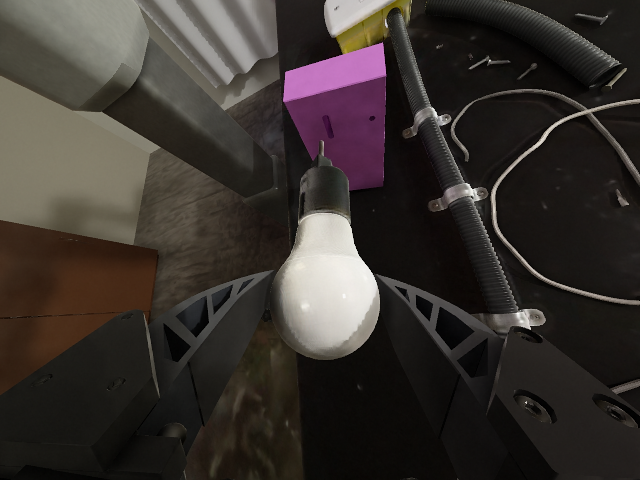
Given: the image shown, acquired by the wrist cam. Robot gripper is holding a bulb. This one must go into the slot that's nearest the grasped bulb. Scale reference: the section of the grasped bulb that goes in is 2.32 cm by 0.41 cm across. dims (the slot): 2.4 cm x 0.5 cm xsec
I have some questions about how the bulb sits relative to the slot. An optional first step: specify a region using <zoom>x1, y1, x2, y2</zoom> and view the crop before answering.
<zoom>190, 80, 390, 280</zoom>
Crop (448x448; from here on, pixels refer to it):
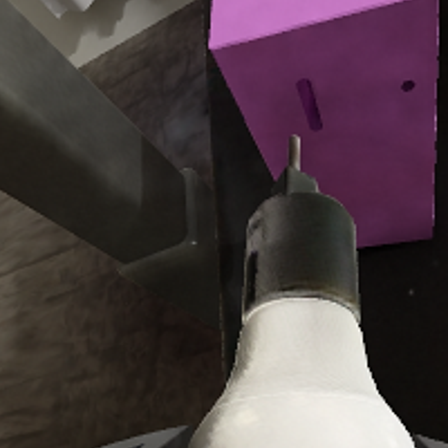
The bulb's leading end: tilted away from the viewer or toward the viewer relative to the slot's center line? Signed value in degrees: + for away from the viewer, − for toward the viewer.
8.4
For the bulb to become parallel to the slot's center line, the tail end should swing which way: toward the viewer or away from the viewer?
away
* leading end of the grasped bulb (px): (301, 161)
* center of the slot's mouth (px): (310, 106)
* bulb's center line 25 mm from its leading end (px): (301, 219)
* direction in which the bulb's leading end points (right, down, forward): [0.01, -0.91, 0.41]
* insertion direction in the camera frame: [0.01, -0.96, 0.27]
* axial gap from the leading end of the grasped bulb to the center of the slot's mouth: 22.4 mm
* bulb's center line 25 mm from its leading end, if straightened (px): (301, 226)
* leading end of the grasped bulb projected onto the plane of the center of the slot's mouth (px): (301, 107)
